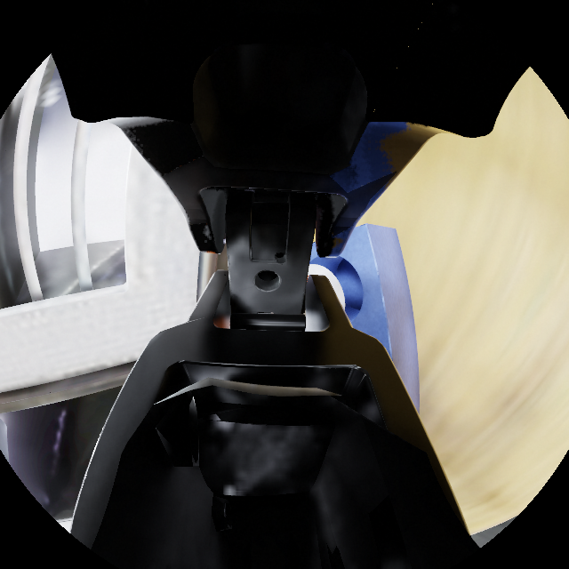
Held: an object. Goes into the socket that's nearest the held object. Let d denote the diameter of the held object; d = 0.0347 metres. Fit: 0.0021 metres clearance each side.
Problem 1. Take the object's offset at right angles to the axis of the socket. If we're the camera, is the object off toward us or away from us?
away from us

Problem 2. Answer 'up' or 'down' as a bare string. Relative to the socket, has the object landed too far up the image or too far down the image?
down

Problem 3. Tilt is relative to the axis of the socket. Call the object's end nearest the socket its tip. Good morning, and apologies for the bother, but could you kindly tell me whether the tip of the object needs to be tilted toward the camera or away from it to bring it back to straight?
Away
